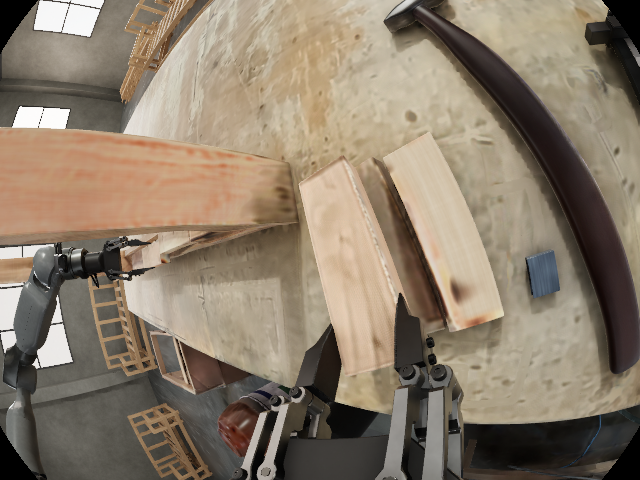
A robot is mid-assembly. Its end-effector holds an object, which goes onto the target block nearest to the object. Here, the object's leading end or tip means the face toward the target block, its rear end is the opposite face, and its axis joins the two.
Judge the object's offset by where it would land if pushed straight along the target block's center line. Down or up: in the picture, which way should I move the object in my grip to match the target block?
up
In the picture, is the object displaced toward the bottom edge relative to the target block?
Yes
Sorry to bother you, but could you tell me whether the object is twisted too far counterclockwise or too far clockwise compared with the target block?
Counterclockwise
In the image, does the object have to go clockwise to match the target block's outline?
Yes.
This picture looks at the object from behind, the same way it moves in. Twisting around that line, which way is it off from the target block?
Counterclockwise.
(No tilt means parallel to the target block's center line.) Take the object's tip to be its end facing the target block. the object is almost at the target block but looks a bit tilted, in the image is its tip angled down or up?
its tip is angled down.
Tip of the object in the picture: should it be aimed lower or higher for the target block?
higher
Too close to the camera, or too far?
Too far.
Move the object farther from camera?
No
